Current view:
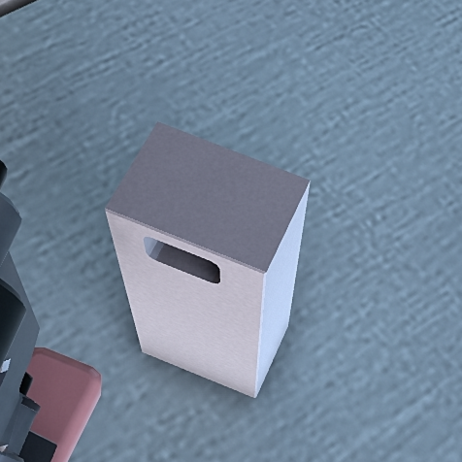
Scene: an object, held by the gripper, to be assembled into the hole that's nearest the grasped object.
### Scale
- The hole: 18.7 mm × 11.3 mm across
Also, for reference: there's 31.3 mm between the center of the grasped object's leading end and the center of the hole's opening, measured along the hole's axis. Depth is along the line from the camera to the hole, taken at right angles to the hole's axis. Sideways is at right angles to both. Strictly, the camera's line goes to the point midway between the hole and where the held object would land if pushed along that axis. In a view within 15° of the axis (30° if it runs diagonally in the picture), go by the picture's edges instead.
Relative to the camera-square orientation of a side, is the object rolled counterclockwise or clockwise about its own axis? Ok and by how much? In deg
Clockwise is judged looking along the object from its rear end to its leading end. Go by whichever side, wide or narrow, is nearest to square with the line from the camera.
10 degrees counterclockwise
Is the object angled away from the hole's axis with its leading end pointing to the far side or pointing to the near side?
Far side
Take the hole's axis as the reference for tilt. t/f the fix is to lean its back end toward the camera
false
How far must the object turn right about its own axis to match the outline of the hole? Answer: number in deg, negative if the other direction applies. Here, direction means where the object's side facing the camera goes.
-7
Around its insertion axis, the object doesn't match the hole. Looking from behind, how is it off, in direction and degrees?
Clockwise by 7°
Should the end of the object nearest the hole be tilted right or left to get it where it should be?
right
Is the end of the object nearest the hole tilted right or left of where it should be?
left
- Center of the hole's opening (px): (182, 260)
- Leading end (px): (69, 361)
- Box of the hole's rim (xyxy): [142, 233, 220, 286]
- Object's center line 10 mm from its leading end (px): (46, 404)
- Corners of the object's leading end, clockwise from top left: (33, 339), (105, 368), (104, 383), (35, 355)
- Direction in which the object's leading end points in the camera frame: [0.30, -0.79, 0.53]
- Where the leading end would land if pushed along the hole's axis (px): (139, 240)
